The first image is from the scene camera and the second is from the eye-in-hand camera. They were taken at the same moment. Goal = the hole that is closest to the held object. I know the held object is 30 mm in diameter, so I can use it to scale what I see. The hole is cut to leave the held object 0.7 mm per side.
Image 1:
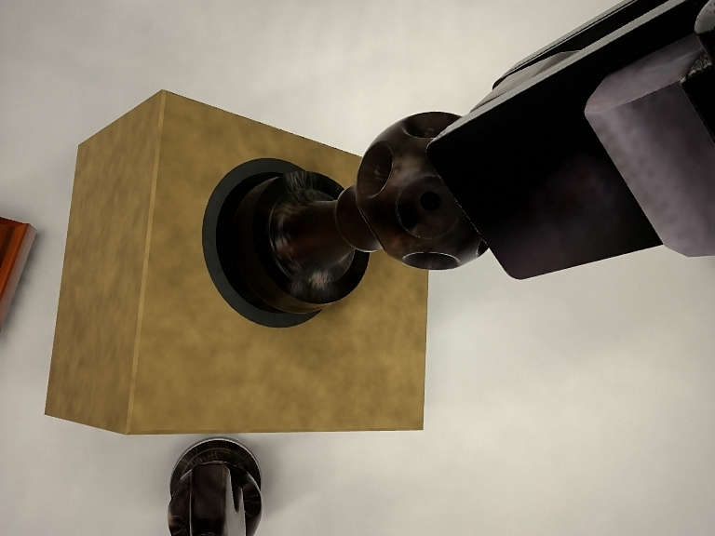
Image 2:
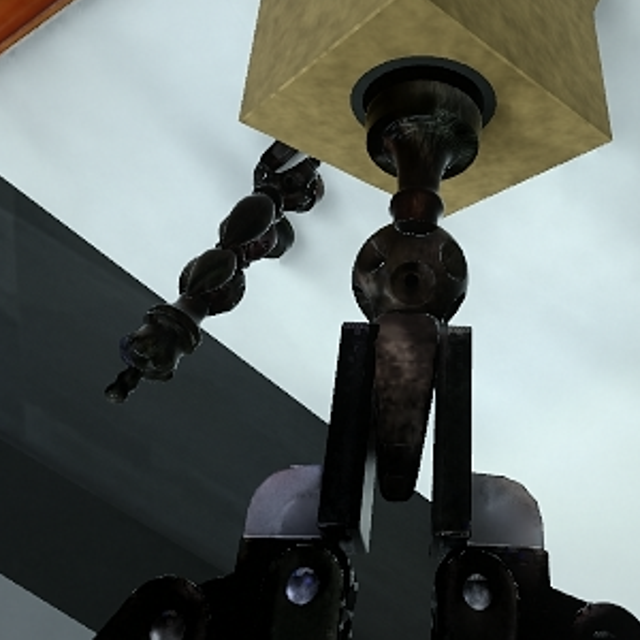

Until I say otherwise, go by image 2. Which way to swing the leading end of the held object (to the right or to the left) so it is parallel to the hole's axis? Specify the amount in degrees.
1 degree left
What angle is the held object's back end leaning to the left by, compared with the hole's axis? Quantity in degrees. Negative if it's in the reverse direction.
1
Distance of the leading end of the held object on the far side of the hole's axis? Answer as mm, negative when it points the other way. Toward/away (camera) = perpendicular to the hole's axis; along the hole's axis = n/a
1.5
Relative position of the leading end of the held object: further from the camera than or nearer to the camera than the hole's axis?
Further
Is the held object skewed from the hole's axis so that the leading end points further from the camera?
Yes
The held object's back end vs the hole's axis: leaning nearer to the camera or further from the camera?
Nearer
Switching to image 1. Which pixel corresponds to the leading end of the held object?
[293, 245]
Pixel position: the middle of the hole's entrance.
[279, 242]
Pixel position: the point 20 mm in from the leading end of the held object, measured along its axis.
[344, 223]
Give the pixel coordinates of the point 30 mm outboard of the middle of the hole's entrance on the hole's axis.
[370, 223]
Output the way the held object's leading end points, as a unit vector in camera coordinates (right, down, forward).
[-0.57, 0.19, 0.80]
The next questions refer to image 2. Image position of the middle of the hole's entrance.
[423, 105]
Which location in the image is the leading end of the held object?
[423, 121]
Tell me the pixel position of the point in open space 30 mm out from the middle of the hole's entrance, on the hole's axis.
[421, 207]
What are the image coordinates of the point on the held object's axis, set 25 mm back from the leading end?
[420, 197]
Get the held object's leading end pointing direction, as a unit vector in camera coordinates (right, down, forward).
[0.03, -0.80, 0.59]
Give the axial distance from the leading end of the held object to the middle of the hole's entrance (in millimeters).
3.8
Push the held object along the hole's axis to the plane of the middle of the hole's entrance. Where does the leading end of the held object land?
[423, 109]
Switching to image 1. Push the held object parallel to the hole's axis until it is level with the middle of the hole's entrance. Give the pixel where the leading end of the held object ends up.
[283, 247]
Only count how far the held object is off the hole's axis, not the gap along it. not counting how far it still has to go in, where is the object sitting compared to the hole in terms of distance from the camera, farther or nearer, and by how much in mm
farther, 0.8 mm
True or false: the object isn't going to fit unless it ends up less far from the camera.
True
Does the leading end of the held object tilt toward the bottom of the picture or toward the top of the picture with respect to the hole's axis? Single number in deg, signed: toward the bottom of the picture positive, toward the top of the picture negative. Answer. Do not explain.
7
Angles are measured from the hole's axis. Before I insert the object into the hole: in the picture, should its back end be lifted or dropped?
Dropped
